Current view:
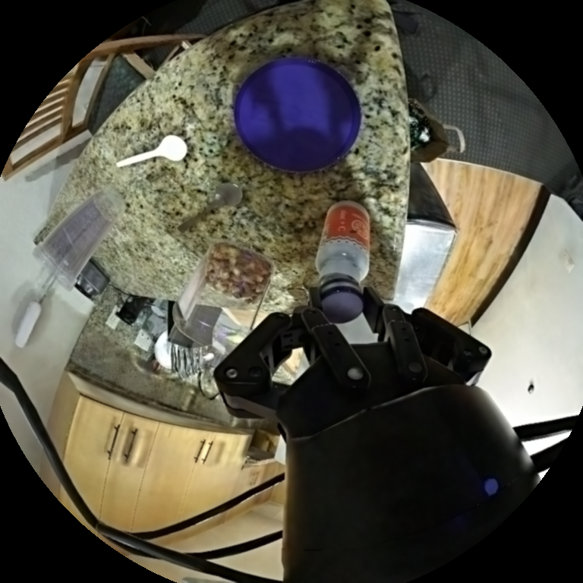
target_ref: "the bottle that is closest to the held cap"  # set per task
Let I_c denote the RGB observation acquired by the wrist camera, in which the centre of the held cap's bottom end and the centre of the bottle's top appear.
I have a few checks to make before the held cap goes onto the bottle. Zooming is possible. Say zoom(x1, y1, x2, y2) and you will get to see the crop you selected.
zoom(290, 250, 390, 350)
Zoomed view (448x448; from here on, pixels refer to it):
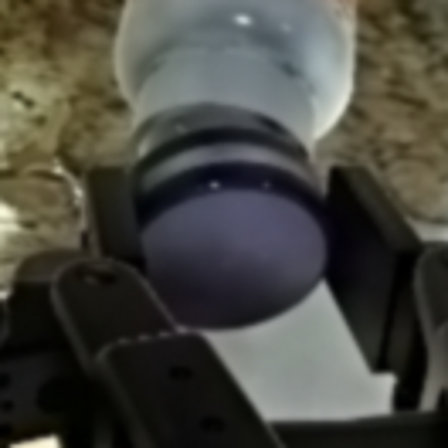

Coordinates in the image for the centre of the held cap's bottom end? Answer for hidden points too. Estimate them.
(217, 208)

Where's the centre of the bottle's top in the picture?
(219, 165)

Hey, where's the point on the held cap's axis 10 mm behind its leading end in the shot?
(224, 245)

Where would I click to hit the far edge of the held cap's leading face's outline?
(210, 279)

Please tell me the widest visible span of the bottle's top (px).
187 px

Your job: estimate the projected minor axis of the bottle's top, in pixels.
114 px

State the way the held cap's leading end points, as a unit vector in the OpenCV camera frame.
[0.04, -0.67, 0.74]

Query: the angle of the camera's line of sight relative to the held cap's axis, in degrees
44 degrees

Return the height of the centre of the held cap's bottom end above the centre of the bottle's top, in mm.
8.5 mm

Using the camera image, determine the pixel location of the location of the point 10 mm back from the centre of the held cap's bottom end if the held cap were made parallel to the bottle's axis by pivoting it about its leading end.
(210, 252)

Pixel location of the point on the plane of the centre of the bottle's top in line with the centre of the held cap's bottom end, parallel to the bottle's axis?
(223, 172)

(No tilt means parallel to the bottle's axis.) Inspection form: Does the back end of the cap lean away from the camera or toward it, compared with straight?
The back end leans 13° toward the camera.

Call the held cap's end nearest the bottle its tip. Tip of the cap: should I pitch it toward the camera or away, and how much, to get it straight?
Toward, 13°

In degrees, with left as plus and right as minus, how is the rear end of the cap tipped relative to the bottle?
-13°

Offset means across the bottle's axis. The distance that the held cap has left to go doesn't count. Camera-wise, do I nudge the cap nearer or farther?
nearer

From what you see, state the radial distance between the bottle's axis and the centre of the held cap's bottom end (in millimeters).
2.3 mm
